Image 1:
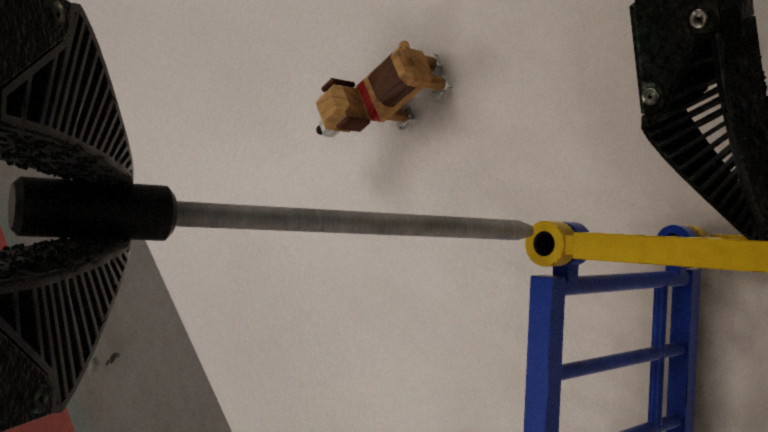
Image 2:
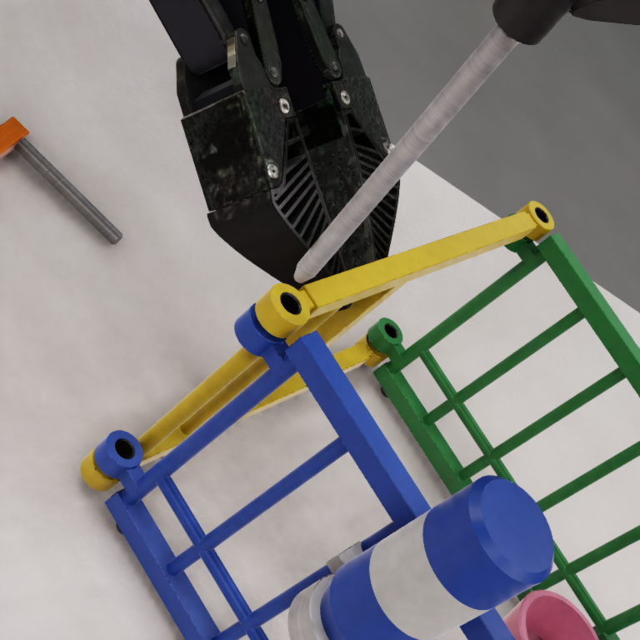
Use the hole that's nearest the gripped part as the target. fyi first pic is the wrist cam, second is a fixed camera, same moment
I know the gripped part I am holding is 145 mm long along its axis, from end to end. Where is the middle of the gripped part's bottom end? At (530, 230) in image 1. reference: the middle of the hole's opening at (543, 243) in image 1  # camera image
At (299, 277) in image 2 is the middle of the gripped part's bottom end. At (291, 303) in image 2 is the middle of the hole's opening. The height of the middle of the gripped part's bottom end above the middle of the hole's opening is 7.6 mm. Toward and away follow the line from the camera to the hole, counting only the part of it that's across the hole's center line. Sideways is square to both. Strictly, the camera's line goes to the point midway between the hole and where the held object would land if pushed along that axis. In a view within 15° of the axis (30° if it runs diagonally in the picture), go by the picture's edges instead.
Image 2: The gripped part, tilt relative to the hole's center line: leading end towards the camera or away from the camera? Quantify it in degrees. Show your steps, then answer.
If it were straight, the gripped part would be seen about 54° from end-on
It's seen about 39° from end-on
Its rear end leans 54 - 39 = 15° towards the camera, so its leading end points away from the camera
Answer: Away, 15 deg

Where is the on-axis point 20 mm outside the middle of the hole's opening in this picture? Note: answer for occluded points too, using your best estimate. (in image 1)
(506, 243)

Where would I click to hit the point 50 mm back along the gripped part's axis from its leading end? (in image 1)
(387, 223)

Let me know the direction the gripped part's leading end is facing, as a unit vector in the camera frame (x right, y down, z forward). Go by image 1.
[0.86, 0.05, 0.52]

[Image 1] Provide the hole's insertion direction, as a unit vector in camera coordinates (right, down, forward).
[0.68, 0.02, 0.73]

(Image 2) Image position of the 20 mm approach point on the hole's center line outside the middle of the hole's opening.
(334, 264)

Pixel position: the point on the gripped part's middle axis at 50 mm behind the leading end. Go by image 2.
(382, 180)

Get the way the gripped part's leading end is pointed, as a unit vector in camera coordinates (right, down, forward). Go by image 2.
[-0.42, 0.45, 0.78]

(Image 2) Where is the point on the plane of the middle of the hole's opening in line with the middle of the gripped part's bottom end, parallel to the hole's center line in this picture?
(283, 292)

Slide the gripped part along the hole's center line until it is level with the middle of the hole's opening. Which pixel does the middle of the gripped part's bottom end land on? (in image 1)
(543, 231)

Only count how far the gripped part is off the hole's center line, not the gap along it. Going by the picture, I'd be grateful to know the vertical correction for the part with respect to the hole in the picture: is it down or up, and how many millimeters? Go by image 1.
Down, 3.9 mm

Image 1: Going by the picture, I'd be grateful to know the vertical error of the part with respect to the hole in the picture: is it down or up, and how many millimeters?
Up, 3.9 mm
